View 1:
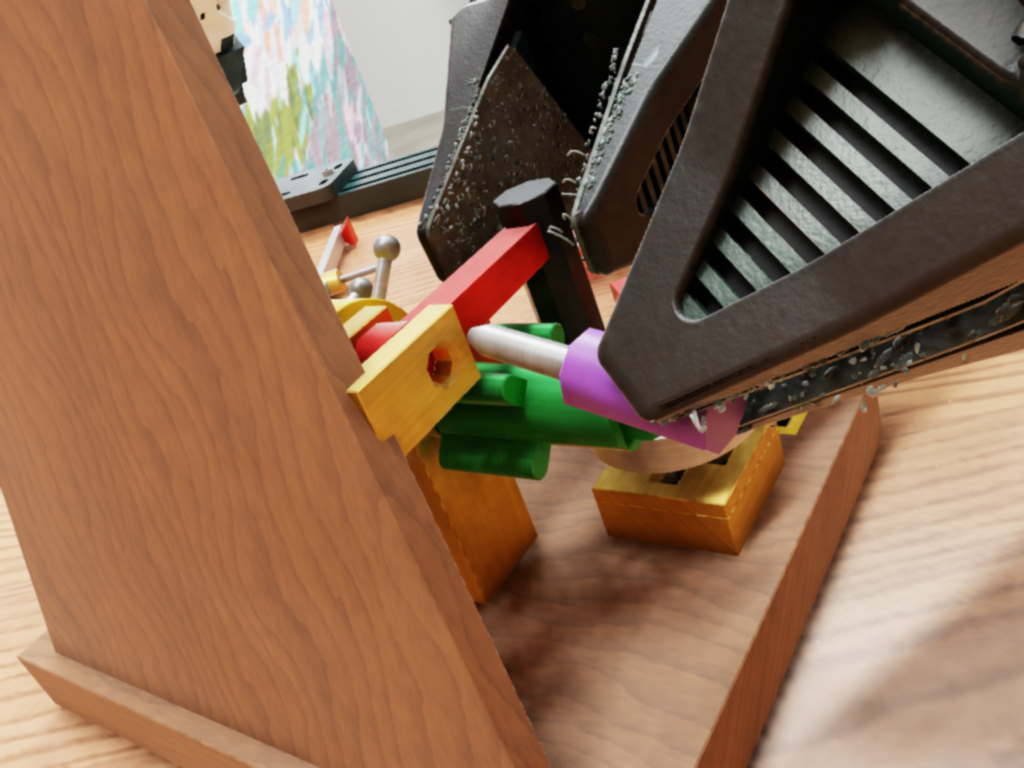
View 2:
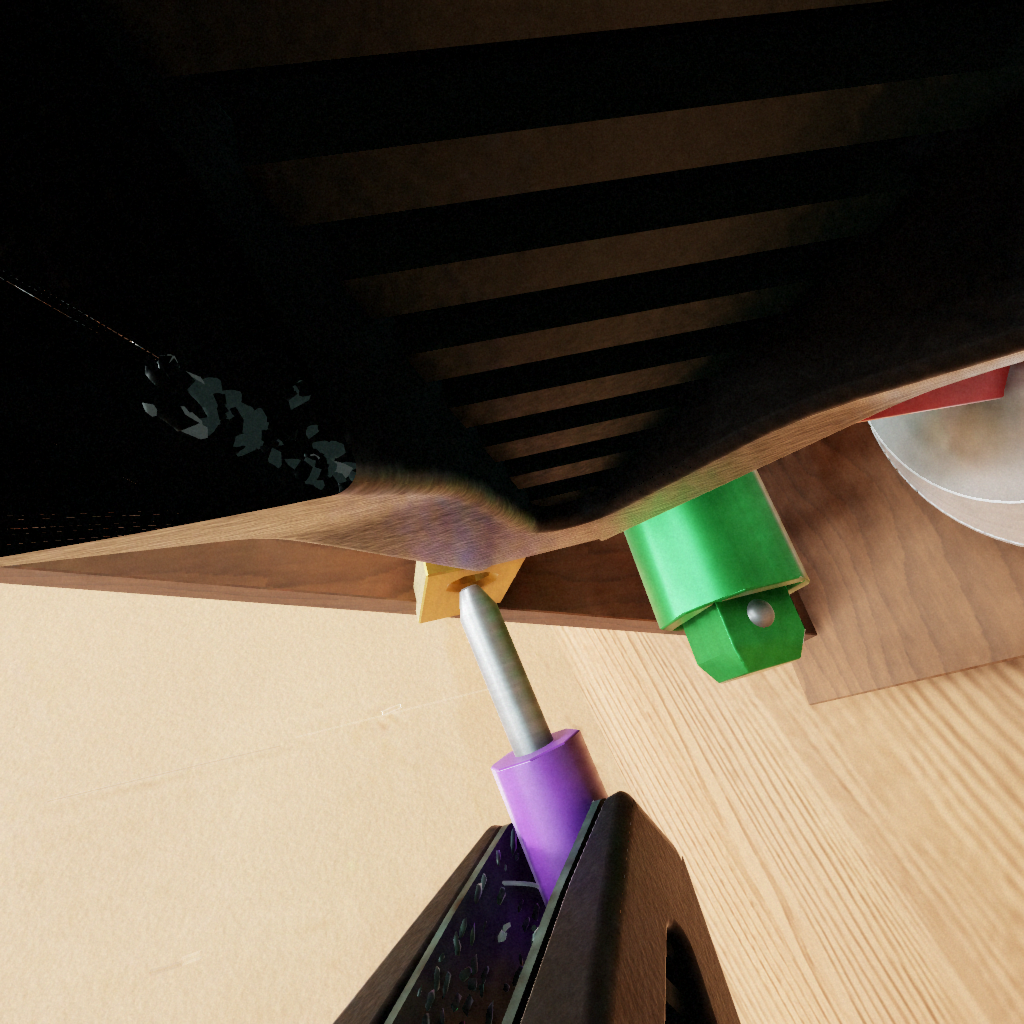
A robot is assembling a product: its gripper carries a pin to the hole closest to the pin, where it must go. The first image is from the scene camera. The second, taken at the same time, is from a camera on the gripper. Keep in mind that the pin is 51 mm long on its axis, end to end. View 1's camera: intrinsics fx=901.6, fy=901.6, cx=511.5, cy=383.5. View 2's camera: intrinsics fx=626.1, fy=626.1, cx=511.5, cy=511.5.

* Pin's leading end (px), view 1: [471, 335]
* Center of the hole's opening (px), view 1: [443, 364]
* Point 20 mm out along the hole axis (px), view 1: [535, 367]
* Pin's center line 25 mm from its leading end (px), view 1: [583, 368]
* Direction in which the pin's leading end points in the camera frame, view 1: [-0.76, -0.25, 0.60]
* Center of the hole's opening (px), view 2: [472, 582]
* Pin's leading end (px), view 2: [468, 587]
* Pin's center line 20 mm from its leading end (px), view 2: [520, 714]
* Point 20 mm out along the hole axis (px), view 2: [504, 705]
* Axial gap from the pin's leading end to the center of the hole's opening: 3 mm
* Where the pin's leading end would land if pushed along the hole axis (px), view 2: [464, 570]
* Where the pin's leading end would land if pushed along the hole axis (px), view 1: [460, 335]
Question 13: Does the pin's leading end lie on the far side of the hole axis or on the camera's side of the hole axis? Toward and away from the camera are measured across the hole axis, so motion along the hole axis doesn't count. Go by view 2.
Camera's side
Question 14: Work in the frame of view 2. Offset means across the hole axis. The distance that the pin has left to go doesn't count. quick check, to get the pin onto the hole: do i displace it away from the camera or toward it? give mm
away from the camera, 7 mm
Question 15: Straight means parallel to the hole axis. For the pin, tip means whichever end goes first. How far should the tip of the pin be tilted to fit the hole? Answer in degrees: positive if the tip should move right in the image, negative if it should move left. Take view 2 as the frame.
+8°
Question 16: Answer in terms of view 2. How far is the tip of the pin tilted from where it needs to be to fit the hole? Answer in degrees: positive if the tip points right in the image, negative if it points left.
-8°
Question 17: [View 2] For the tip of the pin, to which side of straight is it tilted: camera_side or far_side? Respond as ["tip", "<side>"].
["tip", "camera_side"]
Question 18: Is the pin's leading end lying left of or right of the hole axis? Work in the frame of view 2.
Left
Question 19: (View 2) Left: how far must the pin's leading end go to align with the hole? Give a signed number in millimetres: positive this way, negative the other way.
-1
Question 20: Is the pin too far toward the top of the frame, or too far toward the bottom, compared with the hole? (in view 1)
Too far toward the top
